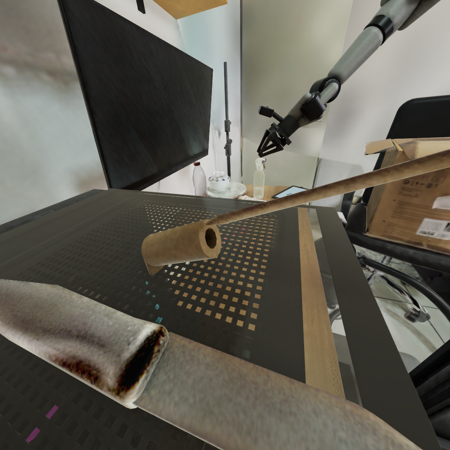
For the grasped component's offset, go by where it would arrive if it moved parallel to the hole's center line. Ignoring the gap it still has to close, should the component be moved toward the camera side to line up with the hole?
No
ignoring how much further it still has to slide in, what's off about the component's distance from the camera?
it's too close
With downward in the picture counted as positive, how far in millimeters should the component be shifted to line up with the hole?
+7 mm
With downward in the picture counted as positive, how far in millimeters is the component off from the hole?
-7 mm
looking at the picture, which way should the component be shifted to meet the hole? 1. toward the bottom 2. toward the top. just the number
1
